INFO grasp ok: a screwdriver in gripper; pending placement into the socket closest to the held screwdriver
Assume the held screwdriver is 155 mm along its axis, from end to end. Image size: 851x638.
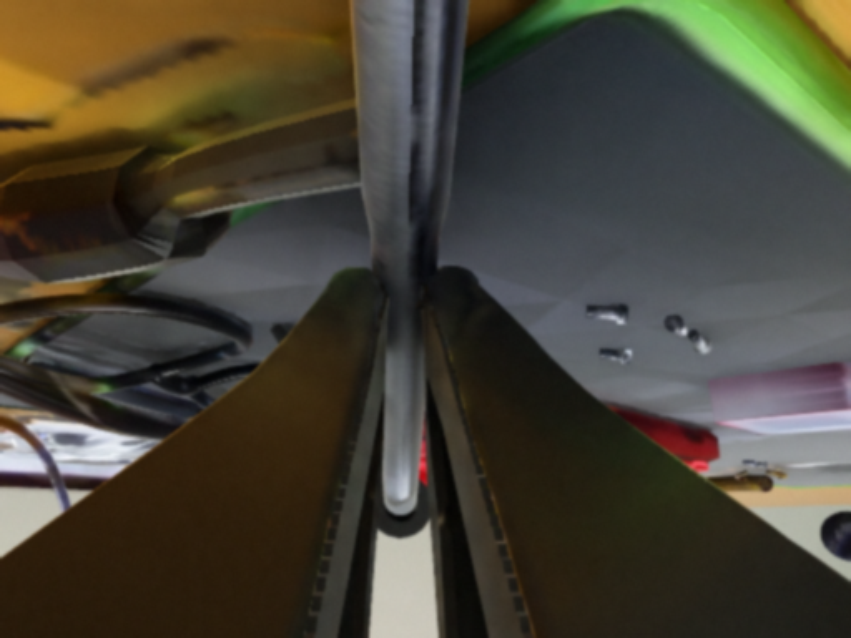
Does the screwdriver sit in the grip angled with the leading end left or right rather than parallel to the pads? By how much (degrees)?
0 degrees

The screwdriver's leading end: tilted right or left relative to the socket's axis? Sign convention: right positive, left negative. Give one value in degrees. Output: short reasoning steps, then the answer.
Leading end at [400, 498]
50 mm back along its center line: [401, 410]
If it were straight, that would be at [406, 481]
The difference has a component of 4.7 px left
At about 6.46 px/mm, that's 4.7 / 6.46 = 0.7 mm
Its back end leans asin(0.7 / 50) = 1° that way, so its leading end points right
Answer: 1

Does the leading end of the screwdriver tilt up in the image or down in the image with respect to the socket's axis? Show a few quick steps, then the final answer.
Leading end at [400, 498]
50 mm back along its center line: [401, 410]
If it were straight, that would be at [406, 481]
The difference has a component of 71.6 px up in the image
At about 6.5 px/mm, that's 71.6 / 6.5 = 11.0 mm
Its back end leans asin(11.0 / 50) = 13° that way, so its leading end points down in the image
Answer: Down

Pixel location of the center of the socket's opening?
[400, 505]

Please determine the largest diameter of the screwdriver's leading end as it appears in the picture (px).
33 px

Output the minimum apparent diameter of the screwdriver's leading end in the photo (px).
32 px

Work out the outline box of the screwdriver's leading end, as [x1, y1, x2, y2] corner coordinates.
[383, 482, 416, 515]

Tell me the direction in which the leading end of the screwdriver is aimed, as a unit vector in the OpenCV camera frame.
[-0.03, 0.48, 0.87]

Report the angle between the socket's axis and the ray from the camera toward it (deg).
3 degrees

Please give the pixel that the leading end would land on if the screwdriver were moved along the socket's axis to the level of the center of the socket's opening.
[398, 503]

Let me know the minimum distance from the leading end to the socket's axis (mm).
0.6 mm
